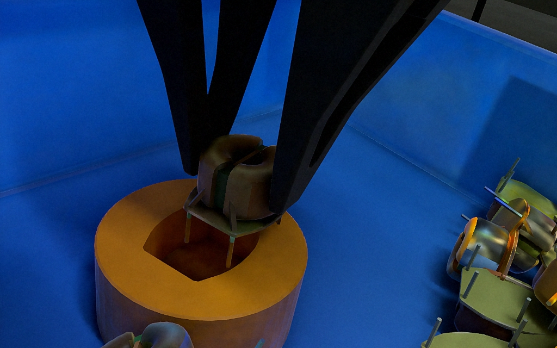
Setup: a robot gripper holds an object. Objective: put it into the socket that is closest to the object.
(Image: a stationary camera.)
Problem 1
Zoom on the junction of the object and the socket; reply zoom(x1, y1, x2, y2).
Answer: zoom(140, 10, 420, 290)
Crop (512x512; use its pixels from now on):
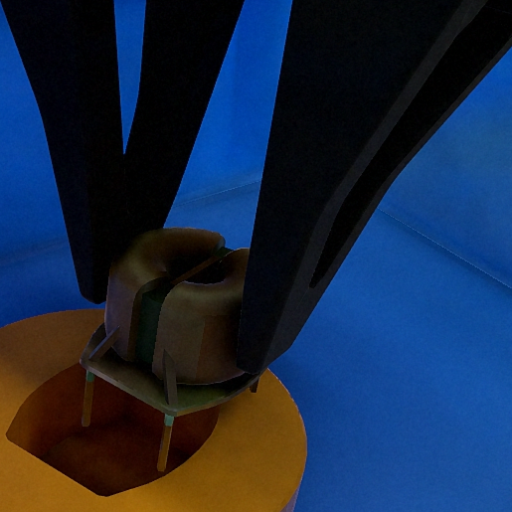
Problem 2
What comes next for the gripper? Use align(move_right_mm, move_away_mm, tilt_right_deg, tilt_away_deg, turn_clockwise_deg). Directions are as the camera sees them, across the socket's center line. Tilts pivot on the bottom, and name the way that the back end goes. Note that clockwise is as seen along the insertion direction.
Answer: align(-8.9, -1.5, 0, -1, 0)
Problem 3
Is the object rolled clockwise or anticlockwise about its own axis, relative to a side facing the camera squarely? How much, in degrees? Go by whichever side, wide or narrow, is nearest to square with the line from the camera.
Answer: Clockwise, 30°
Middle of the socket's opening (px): [119, 415]
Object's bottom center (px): [173, 406]
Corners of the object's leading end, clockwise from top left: [79, 424], [182, 351], [258, 390], [161, 473]
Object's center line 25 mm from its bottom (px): [193, 284]
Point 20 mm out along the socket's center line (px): [130, 320]
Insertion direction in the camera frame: [-0.16, 0.83, 0.54]
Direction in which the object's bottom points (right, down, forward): [-0.17, 0.84, 0.52]
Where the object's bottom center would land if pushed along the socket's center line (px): [171, 415]
